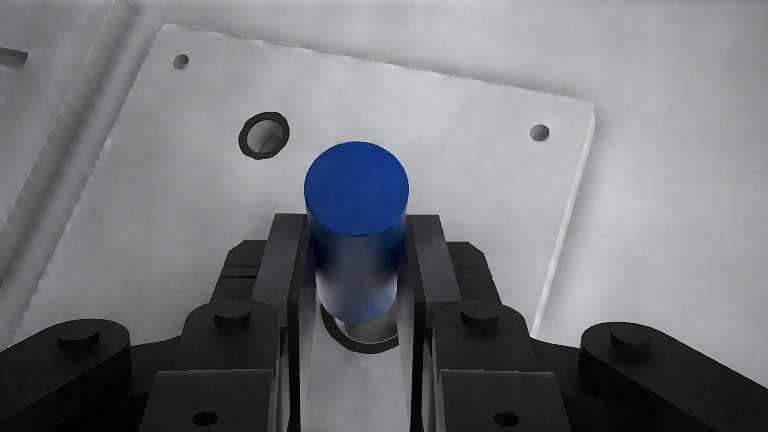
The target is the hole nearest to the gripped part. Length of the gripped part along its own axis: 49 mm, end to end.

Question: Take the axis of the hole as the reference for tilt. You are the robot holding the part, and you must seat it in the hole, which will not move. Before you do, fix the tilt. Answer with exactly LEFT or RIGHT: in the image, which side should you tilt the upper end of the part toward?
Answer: LEFT

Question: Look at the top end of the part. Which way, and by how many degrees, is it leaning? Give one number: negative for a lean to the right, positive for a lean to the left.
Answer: -13.5°

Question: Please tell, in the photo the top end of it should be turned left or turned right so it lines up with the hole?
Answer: left

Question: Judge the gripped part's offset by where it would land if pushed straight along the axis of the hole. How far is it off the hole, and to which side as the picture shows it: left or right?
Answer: 2.1 mm to the left

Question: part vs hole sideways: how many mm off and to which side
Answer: 2.1 mm, left

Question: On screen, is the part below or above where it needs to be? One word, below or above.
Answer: above
